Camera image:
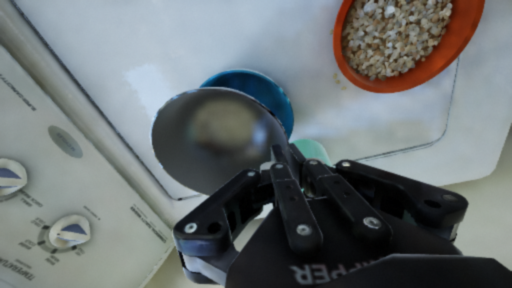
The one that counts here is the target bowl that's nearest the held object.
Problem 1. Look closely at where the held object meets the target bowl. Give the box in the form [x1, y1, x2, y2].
[90, 0, 320, 230]
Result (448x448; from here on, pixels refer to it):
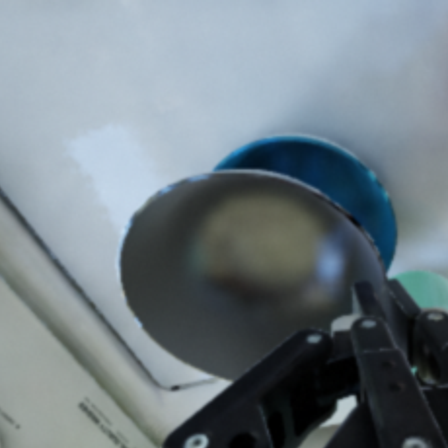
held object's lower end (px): (267, 246)
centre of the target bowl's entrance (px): (296, 239)
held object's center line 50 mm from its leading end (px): (251, 301)
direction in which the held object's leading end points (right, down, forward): [0.02, -0.55, 0.83]
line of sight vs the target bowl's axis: 27.7°
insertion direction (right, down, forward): [0.05, -0.54, 0.84]
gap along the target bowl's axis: 4.2 mm
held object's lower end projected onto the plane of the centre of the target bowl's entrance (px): (268, 243)

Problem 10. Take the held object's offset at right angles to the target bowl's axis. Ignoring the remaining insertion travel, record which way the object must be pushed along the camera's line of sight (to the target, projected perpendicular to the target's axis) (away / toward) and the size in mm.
Toward, 7.7 mm

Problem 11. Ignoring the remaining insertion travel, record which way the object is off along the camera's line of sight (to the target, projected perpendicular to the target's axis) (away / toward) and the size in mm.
Away, 7.7 mm

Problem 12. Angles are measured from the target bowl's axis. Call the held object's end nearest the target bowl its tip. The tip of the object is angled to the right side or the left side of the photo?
It is angled to the left side.

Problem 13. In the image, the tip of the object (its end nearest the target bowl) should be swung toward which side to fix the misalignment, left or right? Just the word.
right

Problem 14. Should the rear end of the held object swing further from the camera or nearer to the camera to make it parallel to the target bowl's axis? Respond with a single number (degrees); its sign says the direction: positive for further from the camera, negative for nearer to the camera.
-0.2

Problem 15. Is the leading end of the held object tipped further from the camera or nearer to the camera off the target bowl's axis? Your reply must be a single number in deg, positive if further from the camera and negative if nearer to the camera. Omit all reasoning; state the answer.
-0.2

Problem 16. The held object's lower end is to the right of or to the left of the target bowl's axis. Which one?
left

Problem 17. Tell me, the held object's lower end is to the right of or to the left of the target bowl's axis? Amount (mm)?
left, 14.2 mm
